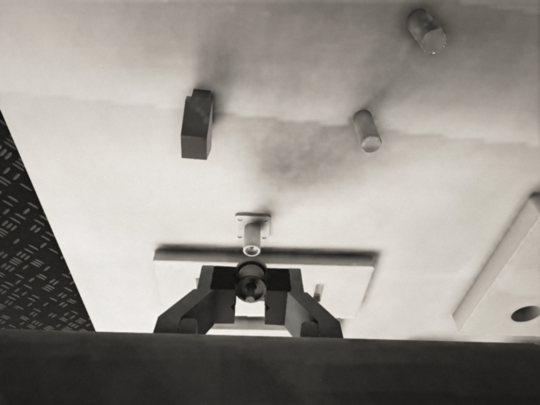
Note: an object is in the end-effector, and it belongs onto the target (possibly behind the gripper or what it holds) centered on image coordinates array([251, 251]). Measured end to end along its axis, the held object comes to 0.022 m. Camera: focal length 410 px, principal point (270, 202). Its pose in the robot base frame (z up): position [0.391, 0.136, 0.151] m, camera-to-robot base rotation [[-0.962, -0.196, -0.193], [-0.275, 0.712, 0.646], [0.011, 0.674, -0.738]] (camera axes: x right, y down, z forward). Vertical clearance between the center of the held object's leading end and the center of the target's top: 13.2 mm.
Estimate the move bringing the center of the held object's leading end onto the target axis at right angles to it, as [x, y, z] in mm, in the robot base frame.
[-0.2, 1.5, 0.0]
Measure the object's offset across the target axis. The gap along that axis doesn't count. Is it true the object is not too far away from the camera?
Yes
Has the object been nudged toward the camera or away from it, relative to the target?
Toward it
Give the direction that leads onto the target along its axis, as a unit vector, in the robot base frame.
[0.00, 0.00, -1.00]
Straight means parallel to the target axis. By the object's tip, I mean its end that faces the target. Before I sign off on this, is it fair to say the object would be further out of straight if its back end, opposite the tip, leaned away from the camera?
No
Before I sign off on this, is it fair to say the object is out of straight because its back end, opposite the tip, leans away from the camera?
No
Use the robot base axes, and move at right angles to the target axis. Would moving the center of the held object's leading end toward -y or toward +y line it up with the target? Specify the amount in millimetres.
+y, 1.5 mm
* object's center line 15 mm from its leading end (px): (250, 289)
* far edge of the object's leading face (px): (251, 285)
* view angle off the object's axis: 30.3°
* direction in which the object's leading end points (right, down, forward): [-0.02, -0.35, 0.94]
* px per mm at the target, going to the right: 2.1
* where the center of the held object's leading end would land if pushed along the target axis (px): (252, 248)
